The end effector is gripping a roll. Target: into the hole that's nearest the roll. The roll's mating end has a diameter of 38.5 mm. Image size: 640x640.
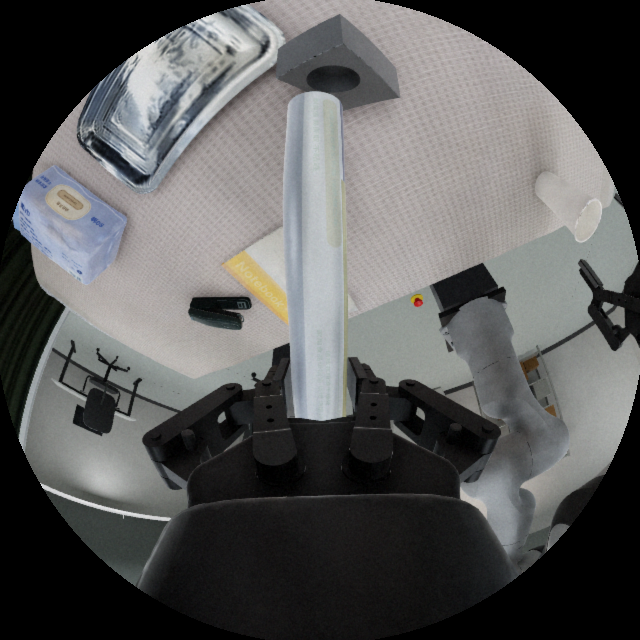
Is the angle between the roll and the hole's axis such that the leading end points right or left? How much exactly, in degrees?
1° left
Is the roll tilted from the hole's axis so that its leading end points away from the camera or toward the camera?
Away
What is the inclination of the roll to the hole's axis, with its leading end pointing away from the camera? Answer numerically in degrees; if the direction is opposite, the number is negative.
12
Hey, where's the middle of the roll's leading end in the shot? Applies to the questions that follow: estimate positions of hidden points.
(314, 106)
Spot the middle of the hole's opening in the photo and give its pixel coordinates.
(333, 80)
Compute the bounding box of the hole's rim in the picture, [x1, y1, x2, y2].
[306, 65, 360, 92]
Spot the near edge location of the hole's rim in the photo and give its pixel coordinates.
(334, 65)
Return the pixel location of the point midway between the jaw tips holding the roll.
(320, 374)
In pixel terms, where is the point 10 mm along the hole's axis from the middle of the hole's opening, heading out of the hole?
(333, 89)
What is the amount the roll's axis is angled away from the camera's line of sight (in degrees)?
47
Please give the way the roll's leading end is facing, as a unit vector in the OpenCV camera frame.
[-0.02, -0.98, -0.19]
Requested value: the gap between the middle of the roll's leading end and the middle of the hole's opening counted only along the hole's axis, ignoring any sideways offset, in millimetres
28
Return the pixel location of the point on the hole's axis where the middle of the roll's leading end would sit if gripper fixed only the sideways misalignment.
(334, 106)
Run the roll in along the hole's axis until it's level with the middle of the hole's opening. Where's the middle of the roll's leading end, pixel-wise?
(314, 80)
